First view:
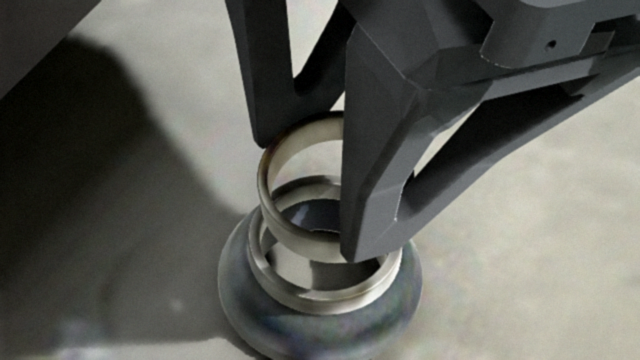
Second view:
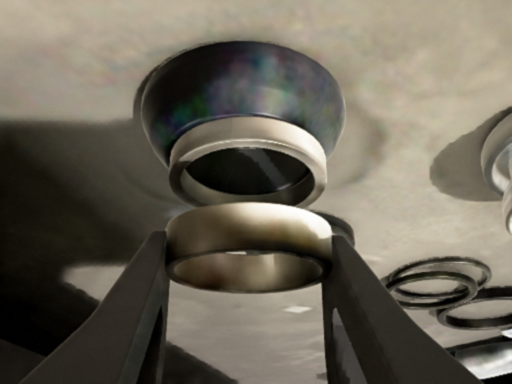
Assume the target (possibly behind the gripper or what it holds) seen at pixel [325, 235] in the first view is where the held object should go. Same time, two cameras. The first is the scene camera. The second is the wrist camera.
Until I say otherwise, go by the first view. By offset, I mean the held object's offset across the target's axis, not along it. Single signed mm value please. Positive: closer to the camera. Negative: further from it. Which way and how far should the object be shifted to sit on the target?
1.4
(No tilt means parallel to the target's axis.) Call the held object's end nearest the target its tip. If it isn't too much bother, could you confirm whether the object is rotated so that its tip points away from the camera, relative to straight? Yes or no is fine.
Yes
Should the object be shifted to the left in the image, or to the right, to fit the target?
It should be shifted to the left.
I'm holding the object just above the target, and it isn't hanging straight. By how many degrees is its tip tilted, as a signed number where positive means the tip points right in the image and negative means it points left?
5°
